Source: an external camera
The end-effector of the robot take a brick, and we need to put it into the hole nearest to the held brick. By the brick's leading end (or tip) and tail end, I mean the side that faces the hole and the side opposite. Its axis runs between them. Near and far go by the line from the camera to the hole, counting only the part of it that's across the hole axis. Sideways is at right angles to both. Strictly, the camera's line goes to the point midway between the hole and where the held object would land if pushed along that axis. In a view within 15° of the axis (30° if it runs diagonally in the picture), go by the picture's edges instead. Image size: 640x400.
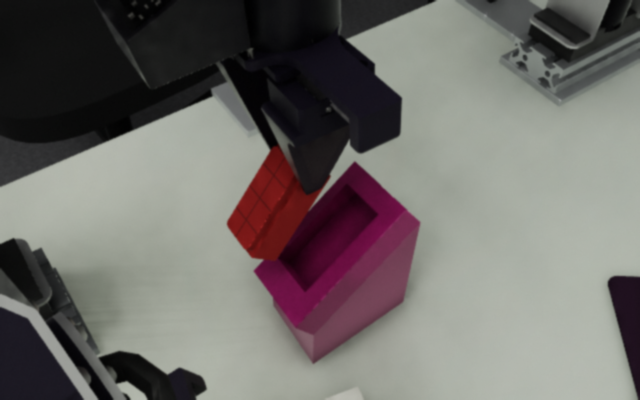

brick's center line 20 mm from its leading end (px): (264, 198)
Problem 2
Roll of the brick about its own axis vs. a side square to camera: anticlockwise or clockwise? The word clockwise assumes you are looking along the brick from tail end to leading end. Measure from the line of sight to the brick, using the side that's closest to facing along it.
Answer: clockwise
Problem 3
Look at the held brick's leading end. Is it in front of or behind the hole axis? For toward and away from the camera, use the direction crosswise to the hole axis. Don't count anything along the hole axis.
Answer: behind
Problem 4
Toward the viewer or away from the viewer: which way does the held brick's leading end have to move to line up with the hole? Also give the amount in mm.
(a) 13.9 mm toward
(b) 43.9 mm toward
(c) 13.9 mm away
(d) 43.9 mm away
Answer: a
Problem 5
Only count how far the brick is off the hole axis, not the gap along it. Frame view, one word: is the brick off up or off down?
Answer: up
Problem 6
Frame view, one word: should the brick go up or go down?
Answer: down
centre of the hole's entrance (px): (326, 236)
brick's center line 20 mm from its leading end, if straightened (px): (270, 191)
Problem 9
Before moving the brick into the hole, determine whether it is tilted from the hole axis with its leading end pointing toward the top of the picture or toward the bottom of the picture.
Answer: up
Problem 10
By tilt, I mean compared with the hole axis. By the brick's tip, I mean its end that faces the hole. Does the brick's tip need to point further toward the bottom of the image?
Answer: Yes
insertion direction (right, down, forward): [0.50, 0.37, 0.78]
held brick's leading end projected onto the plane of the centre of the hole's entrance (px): (315, 221)
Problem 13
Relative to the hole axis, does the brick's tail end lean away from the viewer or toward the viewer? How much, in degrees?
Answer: away, 3 deg
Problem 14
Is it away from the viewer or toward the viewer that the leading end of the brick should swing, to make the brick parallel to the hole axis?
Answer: away
